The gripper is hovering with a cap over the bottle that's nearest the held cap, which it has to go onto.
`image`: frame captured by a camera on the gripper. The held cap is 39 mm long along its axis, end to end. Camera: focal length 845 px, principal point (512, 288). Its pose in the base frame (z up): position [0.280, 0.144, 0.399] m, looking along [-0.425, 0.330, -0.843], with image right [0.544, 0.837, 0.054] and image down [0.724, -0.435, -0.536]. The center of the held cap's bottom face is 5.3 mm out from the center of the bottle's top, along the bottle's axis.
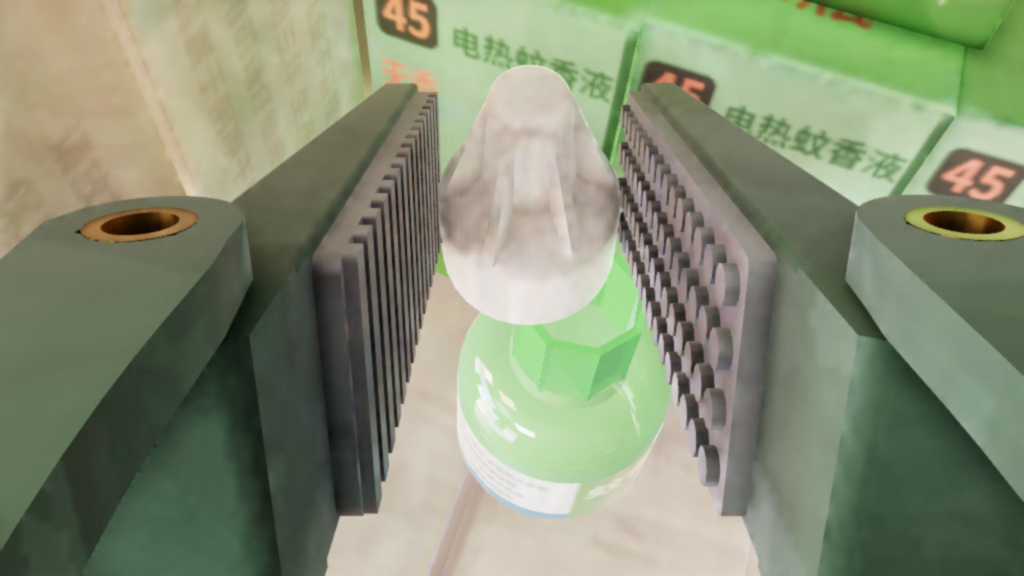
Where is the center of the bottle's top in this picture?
(584, 297)
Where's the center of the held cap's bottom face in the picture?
(528, 246)
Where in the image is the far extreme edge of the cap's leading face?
(542, 173)
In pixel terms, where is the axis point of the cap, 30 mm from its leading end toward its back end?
(529, 139)
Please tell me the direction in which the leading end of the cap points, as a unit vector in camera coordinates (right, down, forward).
[0.01, 0.40, 0.92]
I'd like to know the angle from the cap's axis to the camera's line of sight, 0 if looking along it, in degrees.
26°
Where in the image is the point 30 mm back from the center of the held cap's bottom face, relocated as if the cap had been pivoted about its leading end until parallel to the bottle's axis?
(545, 111)
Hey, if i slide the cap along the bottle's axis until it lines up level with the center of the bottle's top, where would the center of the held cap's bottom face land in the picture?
(526, 264)
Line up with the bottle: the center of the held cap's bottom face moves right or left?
Right
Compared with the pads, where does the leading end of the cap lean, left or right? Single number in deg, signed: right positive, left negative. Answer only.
1
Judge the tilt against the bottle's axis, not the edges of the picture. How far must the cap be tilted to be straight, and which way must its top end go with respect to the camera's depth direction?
9 degrees, top end away from the camera
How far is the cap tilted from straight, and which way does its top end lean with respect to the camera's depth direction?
9 degrees, top end toward the camera
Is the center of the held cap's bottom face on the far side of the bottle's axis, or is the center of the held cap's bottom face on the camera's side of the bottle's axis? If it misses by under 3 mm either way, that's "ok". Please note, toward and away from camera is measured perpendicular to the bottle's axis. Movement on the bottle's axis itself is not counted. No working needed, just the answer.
Far side
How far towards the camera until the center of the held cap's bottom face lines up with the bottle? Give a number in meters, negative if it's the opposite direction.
0.004
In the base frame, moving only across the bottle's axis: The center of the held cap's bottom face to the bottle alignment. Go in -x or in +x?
+x
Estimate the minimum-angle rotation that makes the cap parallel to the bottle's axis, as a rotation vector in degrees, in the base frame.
[-8, -5, 0]
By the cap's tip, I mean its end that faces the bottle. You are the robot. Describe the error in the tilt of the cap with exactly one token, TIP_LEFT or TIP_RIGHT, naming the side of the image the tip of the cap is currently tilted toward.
TIP_RIGHT
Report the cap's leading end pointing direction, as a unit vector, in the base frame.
[-0.09, 0.14, -0.99]
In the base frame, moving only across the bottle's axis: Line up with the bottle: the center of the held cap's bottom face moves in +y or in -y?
+y
